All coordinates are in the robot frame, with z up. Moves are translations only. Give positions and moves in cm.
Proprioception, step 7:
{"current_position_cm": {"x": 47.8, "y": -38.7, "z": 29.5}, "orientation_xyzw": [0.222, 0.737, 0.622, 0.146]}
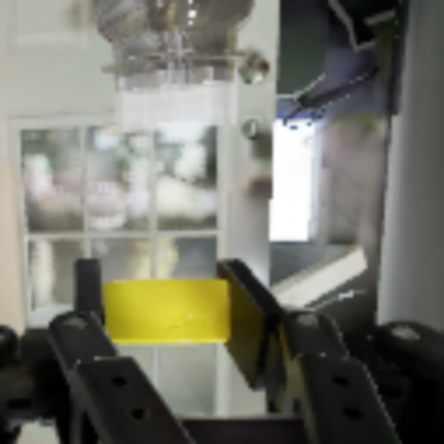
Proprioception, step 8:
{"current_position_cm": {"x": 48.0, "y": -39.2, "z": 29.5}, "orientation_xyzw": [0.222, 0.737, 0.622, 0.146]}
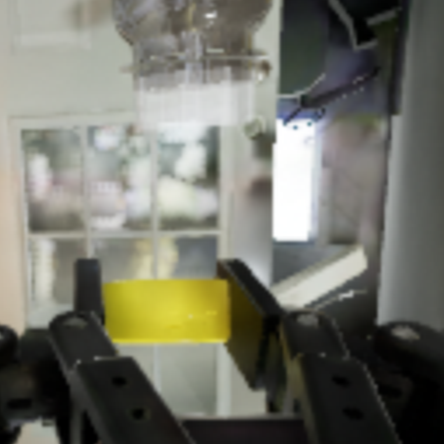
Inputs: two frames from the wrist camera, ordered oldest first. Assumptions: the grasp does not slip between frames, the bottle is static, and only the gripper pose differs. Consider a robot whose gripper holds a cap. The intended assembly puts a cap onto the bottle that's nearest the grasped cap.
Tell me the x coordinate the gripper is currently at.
48.0
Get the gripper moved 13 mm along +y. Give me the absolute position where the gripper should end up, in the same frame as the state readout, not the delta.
{"x": 48.0, "y": -37.9, "z": 29.5}
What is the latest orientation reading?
[0.222, 0.737, 0.622, 0.146]
